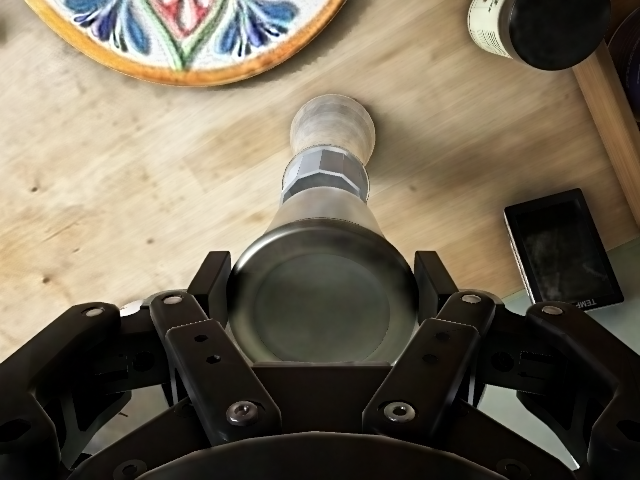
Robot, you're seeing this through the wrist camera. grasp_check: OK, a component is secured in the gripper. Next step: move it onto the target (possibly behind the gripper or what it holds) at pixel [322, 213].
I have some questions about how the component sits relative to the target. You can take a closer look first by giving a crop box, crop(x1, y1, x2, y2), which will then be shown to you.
crop(180, 130, 410, 360)
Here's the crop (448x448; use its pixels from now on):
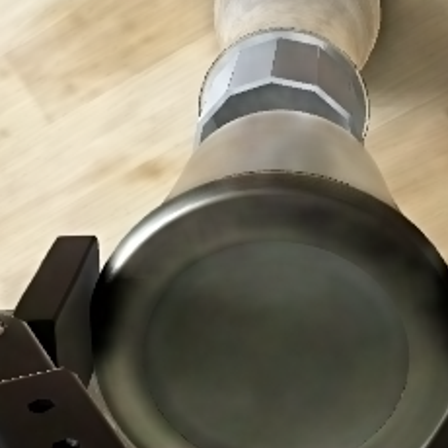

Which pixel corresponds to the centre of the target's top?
(277, 161)

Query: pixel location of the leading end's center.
(281, 211)

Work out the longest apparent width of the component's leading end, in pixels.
213 px

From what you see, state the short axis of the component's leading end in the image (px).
195 px

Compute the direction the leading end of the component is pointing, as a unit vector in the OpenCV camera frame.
[0.02, -0.40, 0.91]

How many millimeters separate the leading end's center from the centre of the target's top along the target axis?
21.3 mm

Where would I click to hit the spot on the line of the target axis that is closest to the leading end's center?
(273, 194)

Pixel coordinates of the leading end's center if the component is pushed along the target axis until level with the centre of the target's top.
(285, 177)

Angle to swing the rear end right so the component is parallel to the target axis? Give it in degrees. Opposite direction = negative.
-2

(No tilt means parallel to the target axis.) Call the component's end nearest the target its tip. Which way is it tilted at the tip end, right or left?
left

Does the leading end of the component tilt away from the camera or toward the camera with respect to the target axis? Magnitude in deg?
Toward, 1°

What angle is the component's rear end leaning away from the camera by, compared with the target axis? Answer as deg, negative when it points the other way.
1

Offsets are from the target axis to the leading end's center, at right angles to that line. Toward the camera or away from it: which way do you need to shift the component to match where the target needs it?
Toward

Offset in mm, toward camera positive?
-3.7 mm

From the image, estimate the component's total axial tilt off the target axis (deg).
2°
